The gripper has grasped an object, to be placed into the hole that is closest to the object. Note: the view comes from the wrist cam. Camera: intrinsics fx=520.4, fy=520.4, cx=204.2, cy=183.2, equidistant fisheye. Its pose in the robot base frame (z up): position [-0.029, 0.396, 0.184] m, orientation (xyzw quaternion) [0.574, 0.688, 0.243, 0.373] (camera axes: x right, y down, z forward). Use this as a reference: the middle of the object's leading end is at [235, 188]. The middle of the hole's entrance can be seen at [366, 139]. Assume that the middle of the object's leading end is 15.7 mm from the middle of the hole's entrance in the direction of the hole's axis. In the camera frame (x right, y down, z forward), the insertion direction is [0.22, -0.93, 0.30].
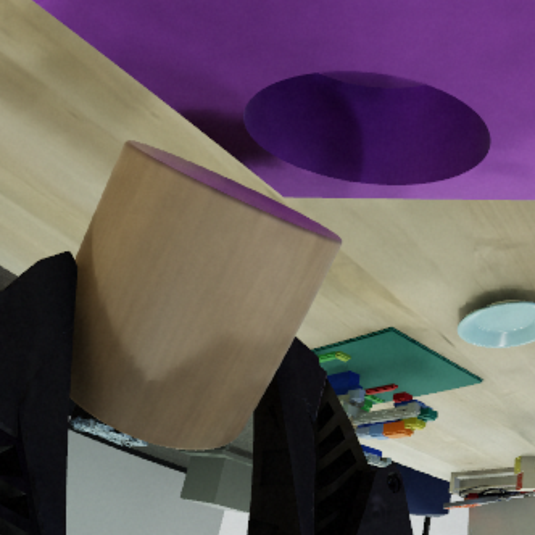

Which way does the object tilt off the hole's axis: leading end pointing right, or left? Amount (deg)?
15° right

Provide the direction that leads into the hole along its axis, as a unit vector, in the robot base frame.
[-0.35, -0.03, -0.94]

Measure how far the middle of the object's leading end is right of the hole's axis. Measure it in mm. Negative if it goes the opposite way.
-29

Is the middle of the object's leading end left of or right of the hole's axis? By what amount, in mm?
29 mm left

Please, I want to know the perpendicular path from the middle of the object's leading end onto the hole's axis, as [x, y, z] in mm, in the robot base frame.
[-8.7, 28.7, 2.4]

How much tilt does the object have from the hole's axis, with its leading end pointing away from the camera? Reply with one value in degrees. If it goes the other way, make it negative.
-19

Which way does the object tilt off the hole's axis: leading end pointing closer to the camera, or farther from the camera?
closer

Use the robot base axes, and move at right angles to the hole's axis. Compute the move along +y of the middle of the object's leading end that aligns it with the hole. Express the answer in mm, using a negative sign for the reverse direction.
+29

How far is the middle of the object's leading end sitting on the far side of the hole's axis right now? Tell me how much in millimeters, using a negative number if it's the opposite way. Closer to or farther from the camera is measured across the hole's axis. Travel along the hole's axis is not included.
+6

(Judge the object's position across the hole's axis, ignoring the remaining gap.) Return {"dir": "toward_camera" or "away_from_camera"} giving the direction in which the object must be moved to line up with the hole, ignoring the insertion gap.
{"dir": "toward_camera"}
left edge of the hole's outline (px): [243, 119]
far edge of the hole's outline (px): [348, 181]
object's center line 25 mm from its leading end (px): [193, 278]
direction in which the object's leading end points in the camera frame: [0.42, -0.91, -0.08]
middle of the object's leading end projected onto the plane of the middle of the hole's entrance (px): [247, 130]
